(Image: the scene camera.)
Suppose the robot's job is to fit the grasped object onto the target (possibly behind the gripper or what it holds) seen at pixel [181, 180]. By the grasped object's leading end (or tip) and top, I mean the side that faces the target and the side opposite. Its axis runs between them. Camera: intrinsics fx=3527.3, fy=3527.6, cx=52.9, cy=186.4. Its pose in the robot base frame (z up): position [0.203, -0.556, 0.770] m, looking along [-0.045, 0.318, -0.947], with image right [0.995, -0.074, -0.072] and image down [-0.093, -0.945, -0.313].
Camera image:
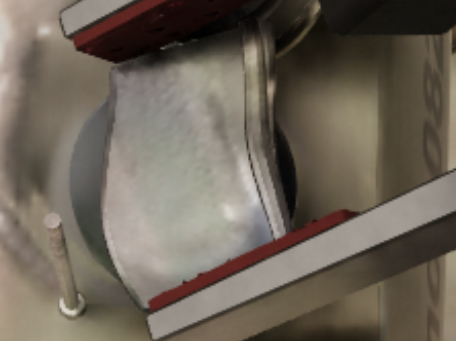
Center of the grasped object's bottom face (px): [191, 170]
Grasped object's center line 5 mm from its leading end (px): [190, 161]
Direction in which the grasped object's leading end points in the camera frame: [0.06, 0.32, 0.95]
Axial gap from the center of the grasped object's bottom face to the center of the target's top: 4.8 mm
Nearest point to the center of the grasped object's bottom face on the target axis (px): [180, 171]
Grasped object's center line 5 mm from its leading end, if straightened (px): [190, 161]
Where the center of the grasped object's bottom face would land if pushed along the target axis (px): [192, 179]
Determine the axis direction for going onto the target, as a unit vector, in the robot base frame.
[0.00, 0.00, -1.00]
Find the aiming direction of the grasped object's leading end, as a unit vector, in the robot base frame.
[-0.01, -0.01, -1.00]
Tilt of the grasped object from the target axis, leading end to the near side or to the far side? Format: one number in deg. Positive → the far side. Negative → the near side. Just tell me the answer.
0
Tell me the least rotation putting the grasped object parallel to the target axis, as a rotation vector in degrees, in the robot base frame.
[0, -1, 0]
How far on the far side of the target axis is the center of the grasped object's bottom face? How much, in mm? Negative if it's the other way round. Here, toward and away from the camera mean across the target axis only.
0.0
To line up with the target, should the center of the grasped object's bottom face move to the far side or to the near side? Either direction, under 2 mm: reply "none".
none
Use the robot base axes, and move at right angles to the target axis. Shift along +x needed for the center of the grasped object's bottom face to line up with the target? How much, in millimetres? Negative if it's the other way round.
-1.8
